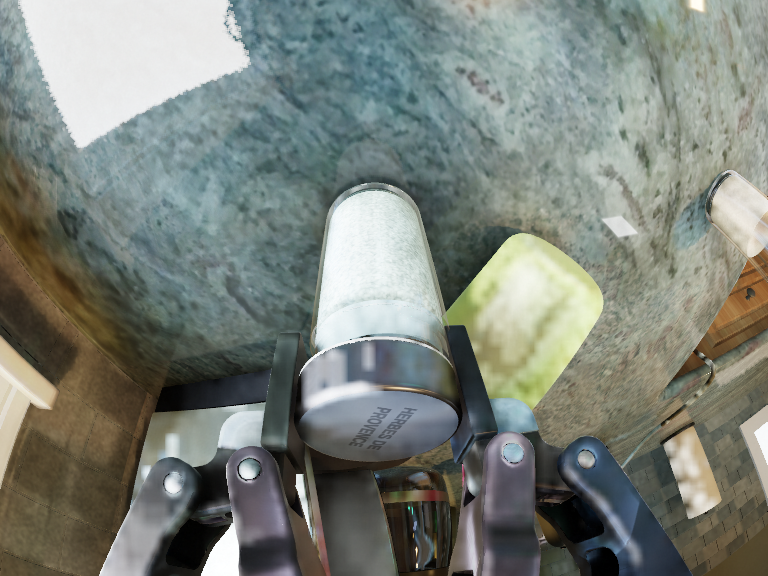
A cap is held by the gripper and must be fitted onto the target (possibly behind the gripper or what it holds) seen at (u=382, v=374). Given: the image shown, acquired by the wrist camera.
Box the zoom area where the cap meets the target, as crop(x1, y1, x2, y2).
crop(240, 240, 480, 480)
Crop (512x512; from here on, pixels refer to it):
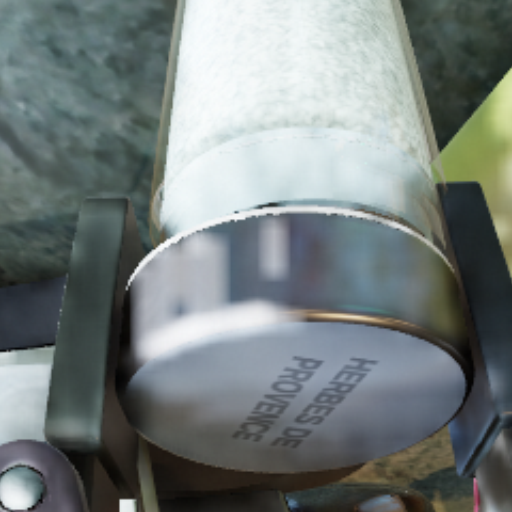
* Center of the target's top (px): (304, 287)
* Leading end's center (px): (291, 315)
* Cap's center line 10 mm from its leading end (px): (294, 381)
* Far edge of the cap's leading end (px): (297, 391)
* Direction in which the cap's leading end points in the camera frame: [-0.05, -0.63, 0.77]
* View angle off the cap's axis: 57°
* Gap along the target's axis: 4.3 mm
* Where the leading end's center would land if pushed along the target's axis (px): (290, 289)
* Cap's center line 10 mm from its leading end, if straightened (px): (295, 383)

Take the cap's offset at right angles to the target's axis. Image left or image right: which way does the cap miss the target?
Image left

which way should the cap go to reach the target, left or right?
right

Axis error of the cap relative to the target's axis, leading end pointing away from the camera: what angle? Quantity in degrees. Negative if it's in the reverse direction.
4

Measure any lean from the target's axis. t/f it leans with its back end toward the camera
true
